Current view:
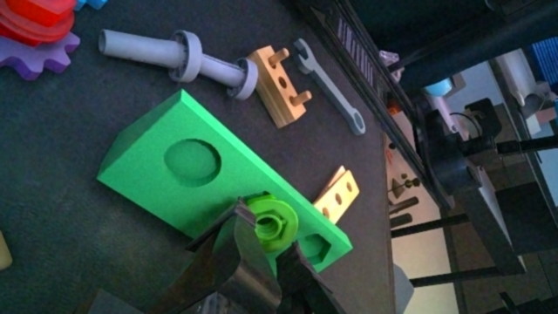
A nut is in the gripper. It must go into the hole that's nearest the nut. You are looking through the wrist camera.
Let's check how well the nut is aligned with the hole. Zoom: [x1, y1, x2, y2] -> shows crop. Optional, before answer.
[200, 150, 330, 280]
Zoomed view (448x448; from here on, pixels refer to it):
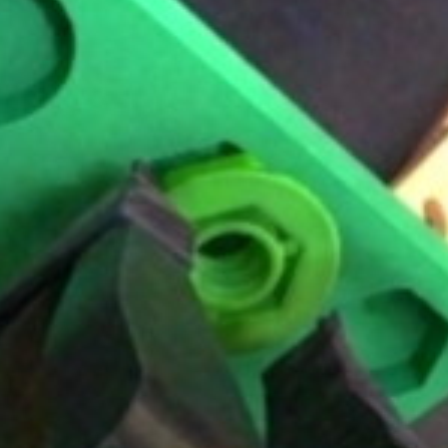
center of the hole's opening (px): (197, 218)
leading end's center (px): (220, 223)
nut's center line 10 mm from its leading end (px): (228, 259)
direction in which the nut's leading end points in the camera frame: [-0.17, -0.40, 0.90]
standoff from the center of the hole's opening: 2.1 mm
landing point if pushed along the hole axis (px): (218, 215)
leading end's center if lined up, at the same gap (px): (199, 227)
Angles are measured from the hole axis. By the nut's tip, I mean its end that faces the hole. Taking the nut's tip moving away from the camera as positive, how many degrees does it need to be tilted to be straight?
-7.9°
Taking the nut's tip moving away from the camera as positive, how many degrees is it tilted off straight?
7.9°
